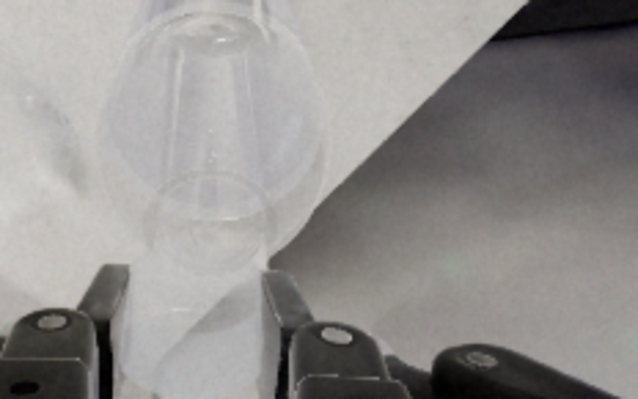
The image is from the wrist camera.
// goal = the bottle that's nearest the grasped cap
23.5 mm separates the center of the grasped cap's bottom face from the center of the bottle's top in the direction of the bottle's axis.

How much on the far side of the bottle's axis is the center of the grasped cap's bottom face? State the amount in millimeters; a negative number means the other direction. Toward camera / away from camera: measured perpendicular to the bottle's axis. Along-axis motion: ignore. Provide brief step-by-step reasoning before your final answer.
Leading end at [193, 290], bottle at [210, 233]
Gap along the axis ≈ 23.5 mm
Pushed straight on, it lands at [197, 231]
Its miss has a component of 1.6 px nearer to the camera
Scale that way ≈ 3.52 px/mm
Offset = 1.6 / 3.52 = 0.5 mm
=> -0.5

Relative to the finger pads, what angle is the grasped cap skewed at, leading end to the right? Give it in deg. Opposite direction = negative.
0

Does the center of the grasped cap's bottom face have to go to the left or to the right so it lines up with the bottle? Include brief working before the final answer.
Leading end at [193, 290], bottle at [210, 233]
Gap along the axis ≈ 23.5 mm
Pushed straight on, it lands at [197, 231]
Its miss has a component of 13.1 px to the left
Scale that way ≈ 4.15 px/mm
Offset = 13.1 / 4.15 = 3.2 mm
=> right

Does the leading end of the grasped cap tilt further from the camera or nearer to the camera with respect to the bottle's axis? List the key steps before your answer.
If it were straight, the grasped cap would be seen about 37° from end-on
It's seen about 48° from end-on
Its back end leans 48 - 37 = 11° further from the camera, so its leading end points nearer to the camera
=> nearer

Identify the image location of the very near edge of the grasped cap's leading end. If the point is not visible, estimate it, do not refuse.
[195, 239]

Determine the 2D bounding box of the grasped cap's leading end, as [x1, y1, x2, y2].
[123, 239, 264, 333]

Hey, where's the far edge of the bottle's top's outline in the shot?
[207, 288]

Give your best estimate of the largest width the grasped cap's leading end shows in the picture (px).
141 px

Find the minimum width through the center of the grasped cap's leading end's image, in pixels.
94 px

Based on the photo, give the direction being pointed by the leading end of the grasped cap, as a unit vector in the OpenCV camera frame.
[0.04, -0.71, 0.70]

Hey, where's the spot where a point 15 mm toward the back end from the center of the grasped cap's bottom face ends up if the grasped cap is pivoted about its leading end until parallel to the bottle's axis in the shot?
[191, 337]

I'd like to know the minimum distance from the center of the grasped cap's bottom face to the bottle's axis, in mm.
3.2 mm
